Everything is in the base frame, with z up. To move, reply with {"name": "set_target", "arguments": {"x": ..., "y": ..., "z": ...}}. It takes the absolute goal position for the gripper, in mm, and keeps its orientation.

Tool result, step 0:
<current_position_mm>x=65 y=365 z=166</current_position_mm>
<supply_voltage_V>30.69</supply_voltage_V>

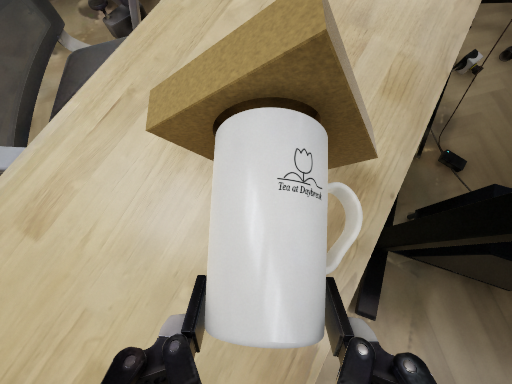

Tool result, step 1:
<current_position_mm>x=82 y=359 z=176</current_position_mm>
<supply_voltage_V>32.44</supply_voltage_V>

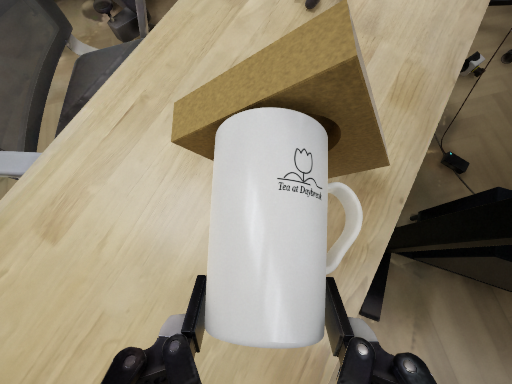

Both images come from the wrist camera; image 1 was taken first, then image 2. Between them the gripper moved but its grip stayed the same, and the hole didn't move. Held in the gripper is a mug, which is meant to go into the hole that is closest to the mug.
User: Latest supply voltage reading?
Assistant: 32.44 V
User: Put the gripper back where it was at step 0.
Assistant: {"name": "set_target", "arguments": {"x": 65, "y": 365, "z": 166}}
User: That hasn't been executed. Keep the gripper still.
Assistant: {"name": "set_target", "arguments": {"x": 82, "y": 359, "z": 176}}
